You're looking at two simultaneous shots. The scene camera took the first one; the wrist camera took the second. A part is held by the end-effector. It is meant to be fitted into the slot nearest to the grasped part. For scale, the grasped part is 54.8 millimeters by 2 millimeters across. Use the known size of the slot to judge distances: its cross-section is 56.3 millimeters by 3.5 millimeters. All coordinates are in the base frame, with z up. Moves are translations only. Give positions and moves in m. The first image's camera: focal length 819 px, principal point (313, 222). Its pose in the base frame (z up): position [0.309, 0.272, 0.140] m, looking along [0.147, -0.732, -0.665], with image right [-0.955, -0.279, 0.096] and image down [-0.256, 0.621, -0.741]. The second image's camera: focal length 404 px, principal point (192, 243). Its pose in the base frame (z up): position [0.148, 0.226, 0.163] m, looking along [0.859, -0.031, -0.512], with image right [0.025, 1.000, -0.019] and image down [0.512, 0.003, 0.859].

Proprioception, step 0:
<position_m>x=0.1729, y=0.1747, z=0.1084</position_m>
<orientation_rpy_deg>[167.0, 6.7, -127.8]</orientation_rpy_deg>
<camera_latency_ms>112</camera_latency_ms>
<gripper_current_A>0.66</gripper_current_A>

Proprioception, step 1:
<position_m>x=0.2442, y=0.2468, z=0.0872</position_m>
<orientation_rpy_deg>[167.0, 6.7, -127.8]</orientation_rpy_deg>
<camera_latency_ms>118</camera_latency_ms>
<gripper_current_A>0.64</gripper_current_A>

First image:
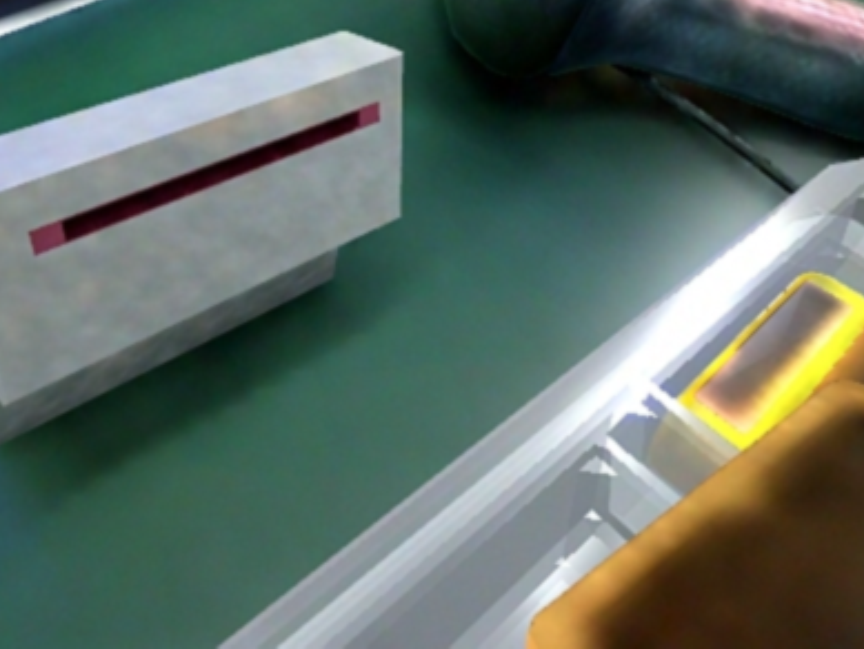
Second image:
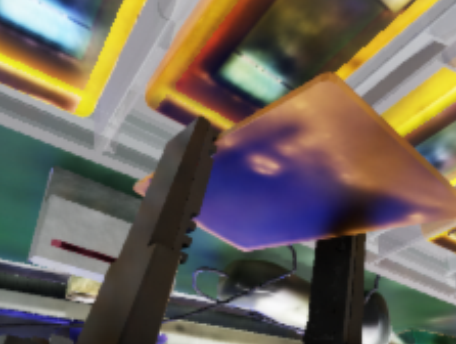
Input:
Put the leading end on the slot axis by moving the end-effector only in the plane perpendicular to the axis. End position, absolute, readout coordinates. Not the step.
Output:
x=0.2442, y=0.2465, z=0.0880
